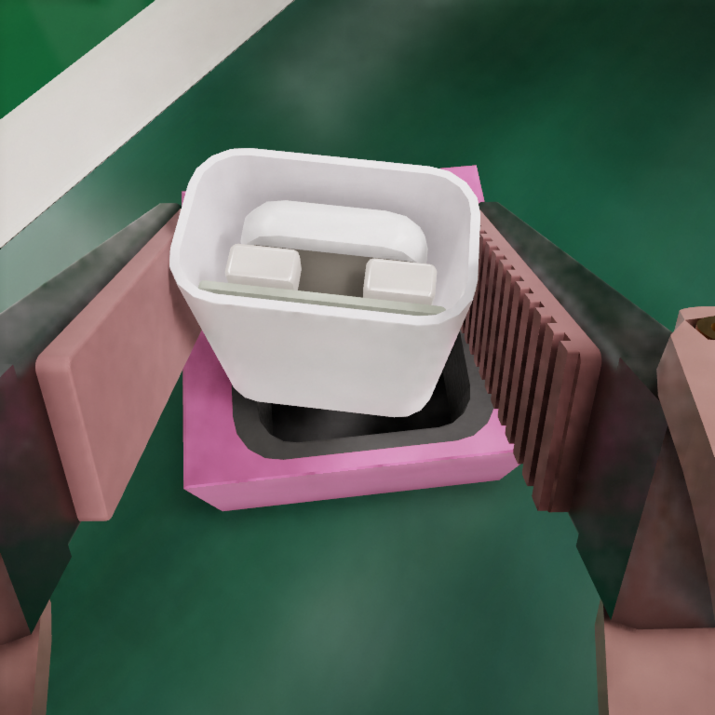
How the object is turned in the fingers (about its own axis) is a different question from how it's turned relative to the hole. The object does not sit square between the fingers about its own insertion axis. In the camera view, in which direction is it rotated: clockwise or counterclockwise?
Clockwise
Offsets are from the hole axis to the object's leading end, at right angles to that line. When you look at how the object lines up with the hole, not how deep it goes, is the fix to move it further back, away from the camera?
No
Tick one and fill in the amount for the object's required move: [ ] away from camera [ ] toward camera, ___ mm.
Toward camera, 3.2 mm
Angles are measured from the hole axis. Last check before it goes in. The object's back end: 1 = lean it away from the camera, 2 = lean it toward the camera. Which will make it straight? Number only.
2
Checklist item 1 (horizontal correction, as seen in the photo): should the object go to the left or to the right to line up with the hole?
Right
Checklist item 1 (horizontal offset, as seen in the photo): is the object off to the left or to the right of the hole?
Left
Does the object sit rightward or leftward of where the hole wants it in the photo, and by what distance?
Leftward, 5.6 mm
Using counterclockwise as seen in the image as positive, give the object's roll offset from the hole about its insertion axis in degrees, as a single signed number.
-13
